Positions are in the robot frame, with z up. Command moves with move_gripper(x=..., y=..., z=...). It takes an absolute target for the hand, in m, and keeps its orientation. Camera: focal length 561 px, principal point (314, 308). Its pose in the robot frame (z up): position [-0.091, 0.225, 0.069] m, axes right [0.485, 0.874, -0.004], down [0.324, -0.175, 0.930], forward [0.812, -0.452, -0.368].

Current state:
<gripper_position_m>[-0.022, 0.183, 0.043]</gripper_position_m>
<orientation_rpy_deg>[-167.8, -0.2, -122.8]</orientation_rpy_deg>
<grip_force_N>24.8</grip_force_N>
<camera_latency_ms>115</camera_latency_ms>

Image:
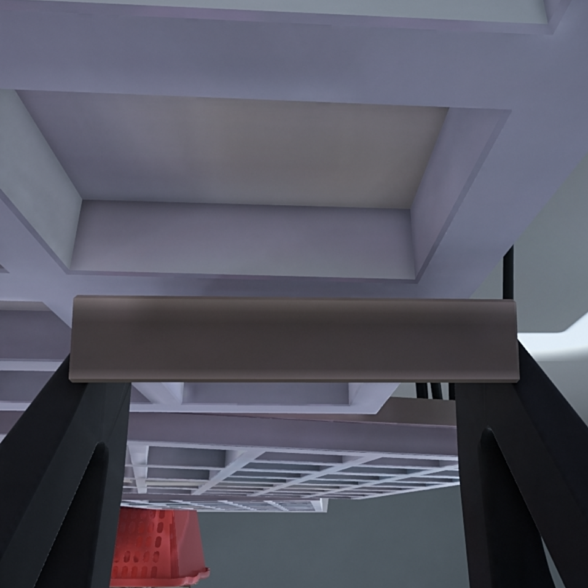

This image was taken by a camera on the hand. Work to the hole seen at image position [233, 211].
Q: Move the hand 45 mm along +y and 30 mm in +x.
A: move_gripper(x=0.008, y=0.228, z=0.043)
